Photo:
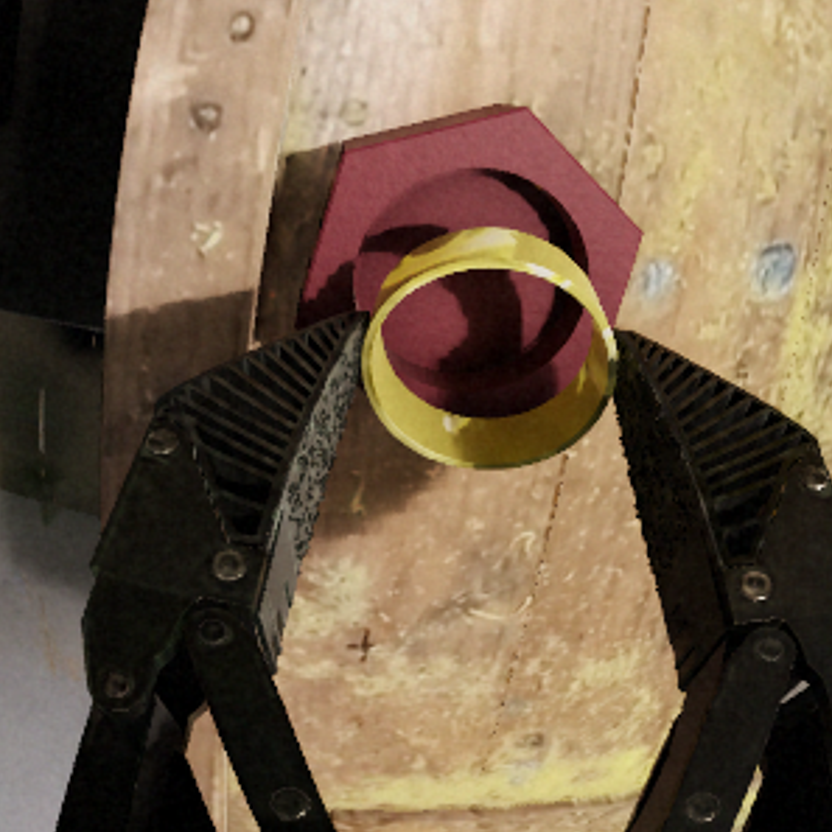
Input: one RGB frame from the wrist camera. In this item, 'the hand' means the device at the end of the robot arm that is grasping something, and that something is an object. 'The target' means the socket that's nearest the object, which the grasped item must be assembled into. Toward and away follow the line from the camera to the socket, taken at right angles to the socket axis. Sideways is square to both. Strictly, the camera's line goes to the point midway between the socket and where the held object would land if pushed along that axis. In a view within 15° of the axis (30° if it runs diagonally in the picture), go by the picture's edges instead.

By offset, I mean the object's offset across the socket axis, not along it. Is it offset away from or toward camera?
Away
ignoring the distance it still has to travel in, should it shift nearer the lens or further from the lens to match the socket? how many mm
nearer the lens, 8 mm
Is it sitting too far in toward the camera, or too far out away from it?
Too far out away from it
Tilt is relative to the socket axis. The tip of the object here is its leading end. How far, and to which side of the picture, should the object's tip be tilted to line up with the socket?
11.8° to the left
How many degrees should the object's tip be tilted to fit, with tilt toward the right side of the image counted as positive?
-11.8°
